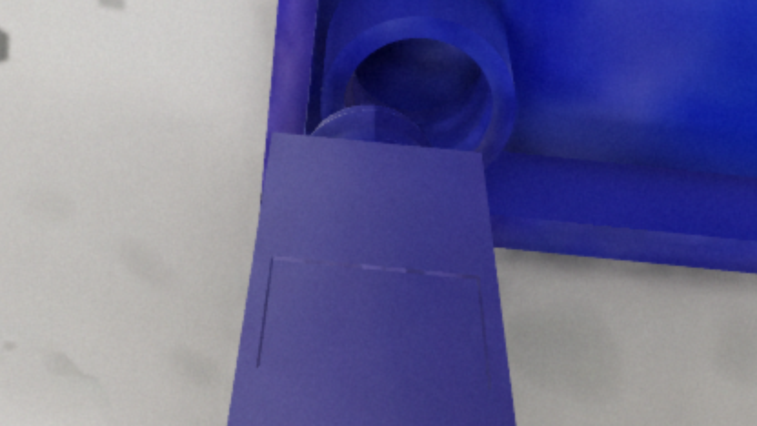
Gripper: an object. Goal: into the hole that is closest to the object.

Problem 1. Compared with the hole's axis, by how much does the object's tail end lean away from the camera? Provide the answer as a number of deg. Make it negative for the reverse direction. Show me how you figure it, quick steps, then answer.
If it were straight, the object would be seen about 27° from end-on
It's seen about 25° from end-on
Its tail end leans 27 - 25 = 2° toward the camera, so its leading end points away from the camera
Answer: -2
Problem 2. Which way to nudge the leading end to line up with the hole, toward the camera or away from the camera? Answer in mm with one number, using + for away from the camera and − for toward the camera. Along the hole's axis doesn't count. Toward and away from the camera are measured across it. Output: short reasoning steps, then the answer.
Leading end at (368, 162), hole at (418, 107)
Gap along the axis ≈ 16.4 mm
Pushed straight in, it lands at (369, 118)
Its miss has a component of 11.4 px away from the camera
Scale that way ≈ 5.42 px/mm
Offset = 11.4 / 5.42 = 2.1 mm
Answer: -2.1
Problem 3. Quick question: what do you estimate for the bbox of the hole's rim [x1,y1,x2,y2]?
[343, 37, 493, 173]
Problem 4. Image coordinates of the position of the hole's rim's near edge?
(418, 37)
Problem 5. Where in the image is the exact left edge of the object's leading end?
(303, 162)
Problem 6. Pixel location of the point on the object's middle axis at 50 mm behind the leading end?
(364, 321)
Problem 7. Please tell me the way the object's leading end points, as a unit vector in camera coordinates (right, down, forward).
[0.02, -0.41, 0.91]
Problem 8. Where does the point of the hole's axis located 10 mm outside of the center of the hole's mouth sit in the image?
(418, 133)
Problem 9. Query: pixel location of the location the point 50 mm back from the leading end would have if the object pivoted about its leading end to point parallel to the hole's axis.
(362, 333)
